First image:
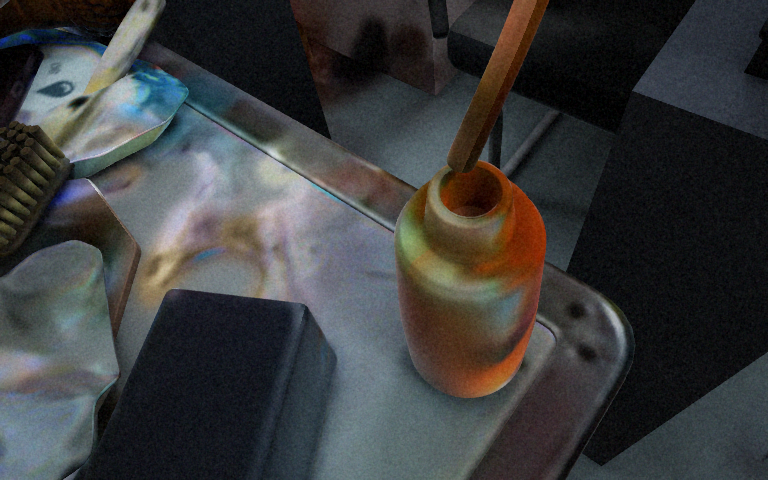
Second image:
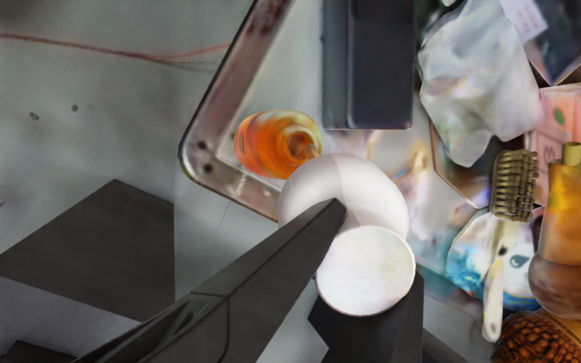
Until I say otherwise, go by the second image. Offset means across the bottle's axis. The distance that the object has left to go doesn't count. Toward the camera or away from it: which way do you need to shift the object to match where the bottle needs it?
Toward
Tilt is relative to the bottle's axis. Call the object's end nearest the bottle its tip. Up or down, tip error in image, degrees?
Up 10°
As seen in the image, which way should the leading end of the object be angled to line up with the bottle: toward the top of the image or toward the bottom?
bottom
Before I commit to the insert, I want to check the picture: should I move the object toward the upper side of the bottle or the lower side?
Move it toward the upper side in the picture.
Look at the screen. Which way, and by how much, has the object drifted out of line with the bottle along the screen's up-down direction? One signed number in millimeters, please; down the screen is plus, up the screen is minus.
+1.8 mm
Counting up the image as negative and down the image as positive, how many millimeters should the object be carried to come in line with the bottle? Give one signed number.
-1.8 mm
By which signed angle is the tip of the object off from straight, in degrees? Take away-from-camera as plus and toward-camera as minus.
+13°
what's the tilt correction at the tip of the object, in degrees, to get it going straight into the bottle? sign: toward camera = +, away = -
+13°
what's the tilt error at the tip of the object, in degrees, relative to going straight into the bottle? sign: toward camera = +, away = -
-13°
